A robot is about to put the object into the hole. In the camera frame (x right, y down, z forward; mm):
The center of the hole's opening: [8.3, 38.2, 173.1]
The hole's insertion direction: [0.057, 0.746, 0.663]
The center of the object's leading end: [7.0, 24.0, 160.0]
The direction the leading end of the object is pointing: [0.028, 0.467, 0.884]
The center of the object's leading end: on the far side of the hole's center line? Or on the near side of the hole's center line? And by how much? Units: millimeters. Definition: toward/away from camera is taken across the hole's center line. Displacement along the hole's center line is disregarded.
0.4 mm to the near side
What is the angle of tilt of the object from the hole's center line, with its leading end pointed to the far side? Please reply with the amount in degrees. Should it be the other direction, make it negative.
+21
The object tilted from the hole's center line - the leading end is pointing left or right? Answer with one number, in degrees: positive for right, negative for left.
-1
